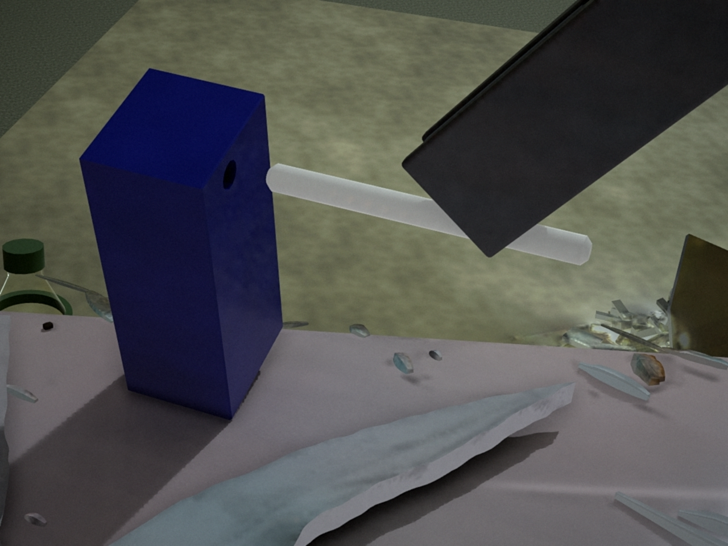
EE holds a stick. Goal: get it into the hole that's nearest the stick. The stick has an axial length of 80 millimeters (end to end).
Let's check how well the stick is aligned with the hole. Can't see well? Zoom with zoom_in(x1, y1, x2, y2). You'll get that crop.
zoom_in(200, 50, 390, 240)
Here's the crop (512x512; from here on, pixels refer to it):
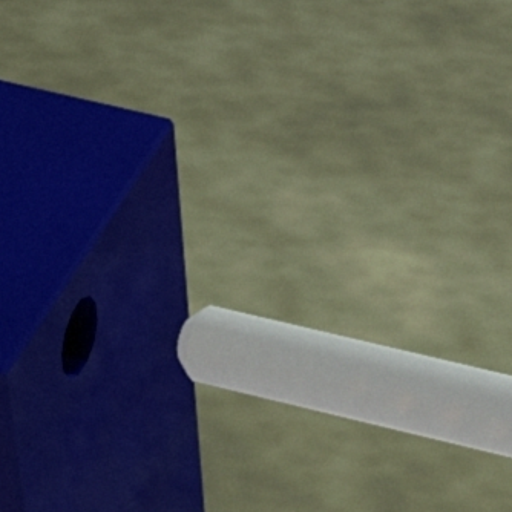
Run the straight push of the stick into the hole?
No. Shift the stick 2.1 mm down in the image and 0.7 mm away from the camera. Then slide it straight in.
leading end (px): x=186, y=339
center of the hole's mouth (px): x=79, y=337
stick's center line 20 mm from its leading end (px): x=392, y=388
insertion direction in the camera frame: [-0.94, -0.24, 0.25]
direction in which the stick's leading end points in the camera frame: [-0.94, -0.24, 0.26]
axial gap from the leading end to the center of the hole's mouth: 10.3 mm
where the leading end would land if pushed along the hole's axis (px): x=82, y=314
